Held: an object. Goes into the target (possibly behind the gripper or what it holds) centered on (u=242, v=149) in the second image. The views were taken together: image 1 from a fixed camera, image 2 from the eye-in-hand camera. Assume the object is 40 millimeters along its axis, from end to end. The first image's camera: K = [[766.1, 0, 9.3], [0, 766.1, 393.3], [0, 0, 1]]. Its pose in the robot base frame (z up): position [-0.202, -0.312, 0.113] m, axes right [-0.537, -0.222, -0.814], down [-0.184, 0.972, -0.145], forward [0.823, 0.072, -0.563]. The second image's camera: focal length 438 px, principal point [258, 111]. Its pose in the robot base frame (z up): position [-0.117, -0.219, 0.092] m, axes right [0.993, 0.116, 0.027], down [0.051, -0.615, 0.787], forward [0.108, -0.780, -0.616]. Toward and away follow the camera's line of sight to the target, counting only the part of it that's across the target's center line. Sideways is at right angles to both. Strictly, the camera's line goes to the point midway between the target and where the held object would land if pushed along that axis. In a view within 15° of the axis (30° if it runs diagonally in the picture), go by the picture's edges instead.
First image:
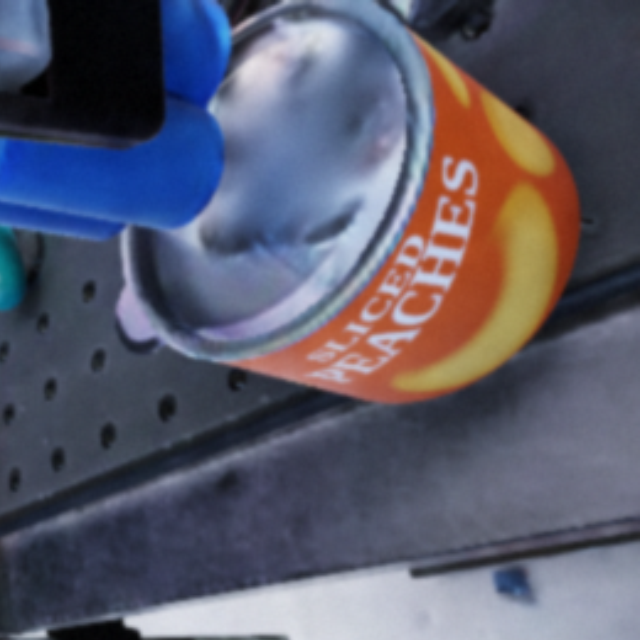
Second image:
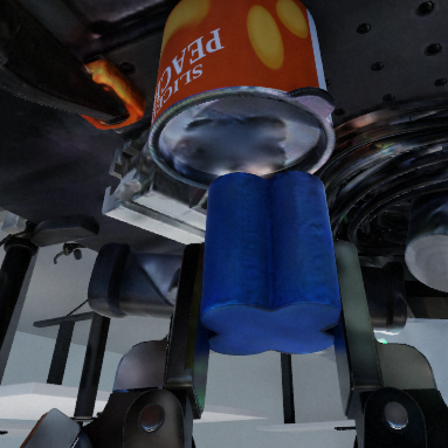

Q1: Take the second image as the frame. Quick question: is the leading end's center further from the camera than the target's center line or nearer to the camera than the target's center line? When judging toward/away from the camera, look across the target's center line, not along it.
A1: further

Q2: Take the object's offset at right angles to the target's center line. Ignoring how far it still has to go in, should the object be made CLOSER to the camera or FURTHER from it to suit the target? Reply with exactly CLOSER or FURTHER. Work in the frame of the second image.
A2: CLOSER

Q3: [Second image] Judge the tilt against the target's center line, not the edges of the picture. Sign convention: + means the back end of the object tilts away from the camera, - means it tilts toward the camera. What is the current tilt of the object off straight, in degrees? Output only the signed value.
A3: -8.1

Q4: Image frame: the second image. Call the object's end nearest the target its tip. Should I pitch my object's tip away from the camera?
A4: No.
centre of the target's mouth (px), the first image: [246, 181]
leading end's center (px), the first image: [143, 127]
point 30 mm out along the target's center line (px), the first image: [123, 123]
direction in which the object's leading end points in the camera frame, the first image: [0.82, 0.00, 0.57]
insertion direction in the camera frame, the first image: [0.81, 0.14, 0.56]
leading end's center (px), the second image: [266, 205]
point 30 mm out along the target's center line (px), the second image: [243, 231]
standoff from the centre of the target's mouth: 19.1 mm
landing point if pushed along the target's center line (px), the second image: [264, 156]
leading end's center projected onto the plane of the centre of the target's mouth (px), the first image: [217, 162]
